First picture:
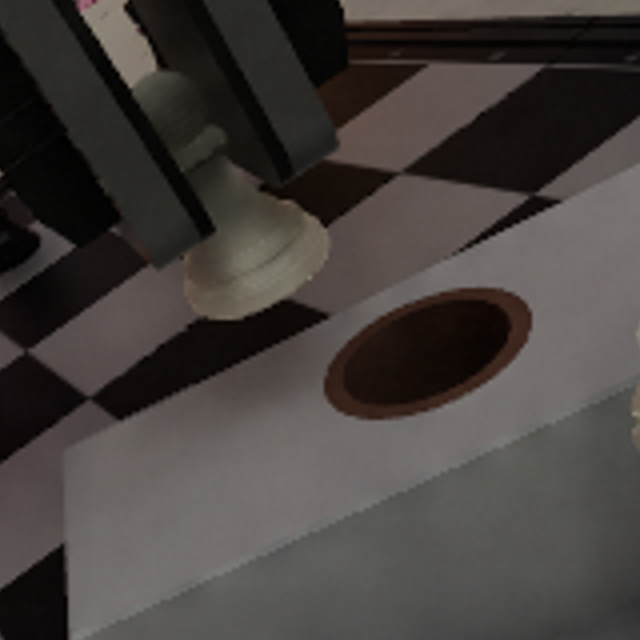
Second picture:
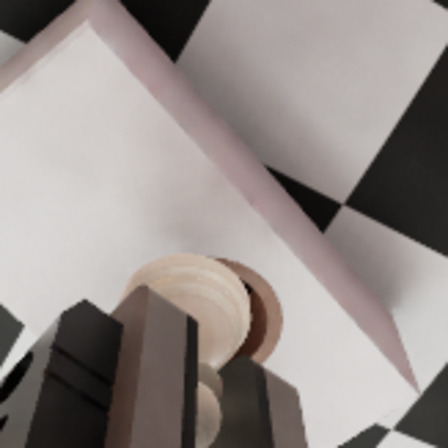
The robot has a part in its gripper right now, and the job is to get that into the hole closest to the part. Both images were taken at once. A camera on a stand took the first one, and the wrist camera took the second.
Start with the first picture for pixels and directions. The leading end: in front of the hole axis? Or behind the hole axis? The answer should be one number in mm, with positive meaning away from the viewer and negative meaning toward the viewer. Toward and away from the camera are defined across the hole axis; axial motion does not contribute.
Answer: 5.0
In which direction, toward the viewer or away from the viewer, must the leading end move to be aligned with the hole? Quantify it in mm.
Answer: toward, 5.0 mm
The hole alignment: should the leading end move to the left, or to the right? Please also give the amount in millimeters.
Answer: right, 11.1 mm
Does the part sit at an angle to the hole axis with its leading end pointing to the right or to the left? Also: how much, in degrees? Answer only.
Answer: right, 1 degree
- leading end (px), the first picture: (263, 277)
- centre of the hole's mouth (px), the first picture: (423, 350)
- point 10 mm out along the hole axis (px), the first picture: (384, 274)
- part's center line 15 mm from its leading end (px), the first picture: (196, 164)
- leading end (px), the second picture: (184, 307)
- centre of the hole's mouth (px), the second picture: (204, 325)
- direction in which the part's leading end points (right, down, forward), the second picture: [0.08, -0.35, 0.93]
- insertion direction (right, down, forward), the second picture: [0.05, -0.35, 0.93]
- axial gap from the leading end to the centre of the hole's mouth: 13.6 mm
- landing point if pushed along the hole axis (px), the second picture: (183, 253)
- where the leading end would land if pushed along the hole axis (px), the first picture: (318, 376)
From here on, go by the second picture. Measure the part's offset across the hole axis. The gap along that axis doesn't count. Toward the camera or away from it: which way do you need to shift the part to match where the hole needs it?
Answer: Away
